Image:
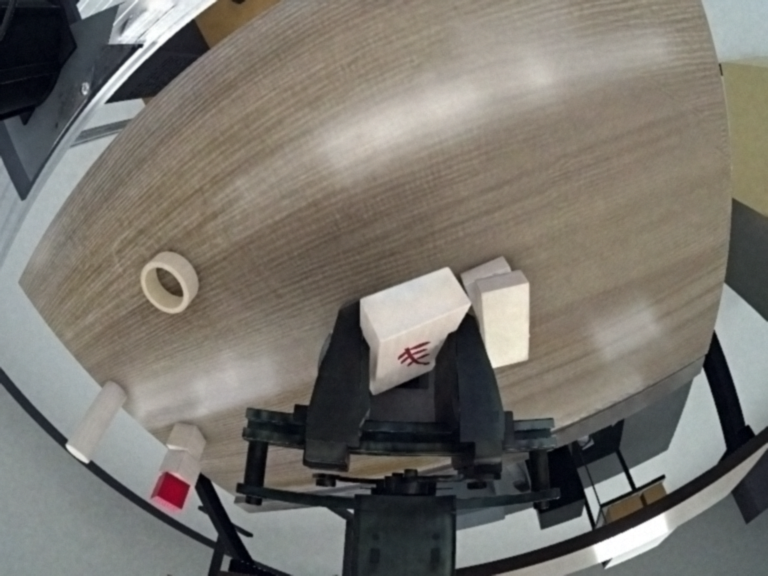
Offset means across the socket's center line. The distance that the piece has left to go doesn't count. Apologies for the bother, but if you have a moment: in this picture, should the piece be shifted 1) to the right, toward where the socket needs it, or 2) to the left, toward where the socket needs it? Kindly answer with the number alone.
2

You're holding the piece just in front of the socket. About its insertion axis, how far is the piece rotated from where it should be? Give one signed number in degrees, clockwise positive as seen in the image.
-27.8°

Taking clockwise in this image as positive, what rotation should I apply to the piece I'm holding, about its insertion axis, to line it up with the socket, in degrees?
+27.8°

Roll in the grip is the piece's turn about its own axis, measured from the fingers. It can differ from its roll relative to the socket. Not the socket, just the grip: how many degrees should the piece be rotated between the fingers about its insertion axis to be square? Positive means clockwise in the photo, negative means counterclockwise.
27.2°

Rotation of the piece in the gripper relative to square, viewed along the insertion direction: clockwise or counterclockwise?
Counterclockwise

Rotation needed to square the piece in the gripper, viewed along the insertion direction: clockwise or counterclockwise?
Clockwise
